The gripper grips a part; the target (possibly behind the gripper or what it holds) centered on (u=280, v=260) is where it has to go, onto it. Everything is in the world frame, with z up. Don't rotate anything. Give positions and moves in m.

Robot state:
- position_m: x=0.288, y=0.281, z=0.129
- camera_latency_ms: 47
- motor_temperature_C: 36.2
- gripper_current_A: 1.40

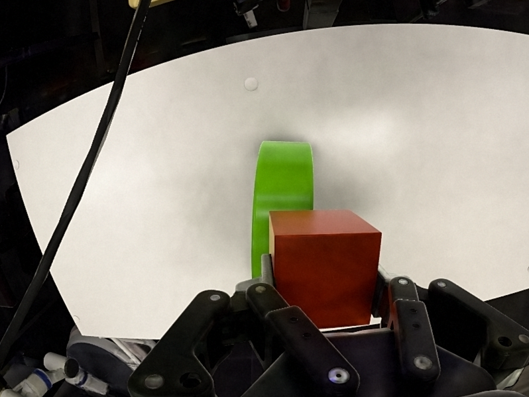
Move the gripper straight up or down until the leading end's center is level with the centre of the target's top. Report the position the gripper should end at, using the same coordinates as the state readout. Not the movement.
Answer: x=0.288, y=0.281, z=0.120
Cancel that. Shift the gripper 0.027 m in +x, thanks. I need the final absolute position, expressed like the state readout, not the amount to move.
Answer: x=0.315, y=0.281, z=0.129
